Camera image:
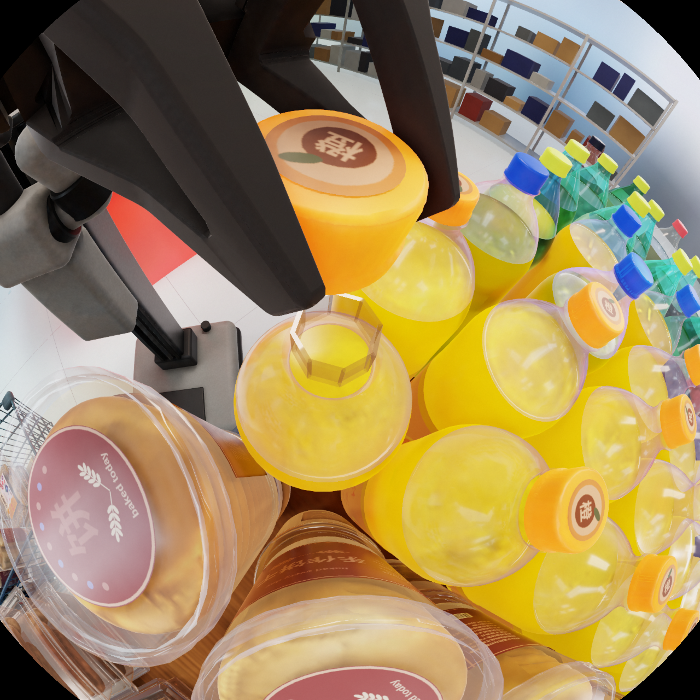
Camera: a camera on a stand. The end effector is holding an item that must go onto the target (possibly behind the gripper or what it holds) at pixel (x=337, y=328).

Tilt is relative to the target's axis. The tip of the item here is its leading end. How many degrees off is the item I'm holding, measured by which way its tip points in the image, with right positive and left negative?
-7°
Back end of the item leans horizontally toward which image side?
Right
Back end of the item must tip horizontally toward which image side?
Left
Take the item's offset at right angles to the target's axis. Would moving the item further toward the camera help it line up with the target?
Yes
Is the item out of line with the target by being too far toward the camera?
No
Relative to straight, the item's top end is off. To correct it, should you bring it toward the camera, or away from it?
away
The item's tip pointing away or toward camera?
away
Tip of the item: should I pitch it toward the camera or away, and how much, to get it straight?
Toward, 5°
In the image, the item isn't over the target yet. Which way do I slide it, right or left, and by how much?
Right, 7.2 mm
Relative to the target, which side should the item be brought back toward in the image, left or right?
Right
